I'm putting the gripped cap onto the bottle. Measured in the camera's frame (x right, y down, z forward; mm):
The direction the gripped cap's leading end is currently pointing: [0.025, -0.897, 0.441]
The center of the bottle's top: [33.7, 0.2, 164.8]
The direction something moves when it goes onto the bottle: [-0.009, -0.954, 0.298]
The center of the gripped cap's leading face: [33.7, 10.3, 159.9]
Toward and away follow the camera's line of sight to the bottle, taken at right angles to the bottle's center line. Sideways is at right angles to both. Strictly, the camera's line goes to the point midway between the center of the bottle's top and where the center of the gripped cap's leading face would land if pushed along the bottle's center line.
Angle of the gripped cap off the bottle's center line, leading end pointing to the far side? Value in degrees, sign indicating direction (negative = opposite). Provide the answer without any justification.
9
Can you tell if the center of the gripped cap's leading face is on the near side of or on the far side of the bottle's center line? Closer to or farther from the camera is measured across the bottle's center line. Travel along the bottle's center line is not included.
Near side
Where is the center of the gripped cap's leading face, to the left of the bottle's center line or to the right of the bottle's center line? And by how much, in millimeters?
Right, 0.2 mm
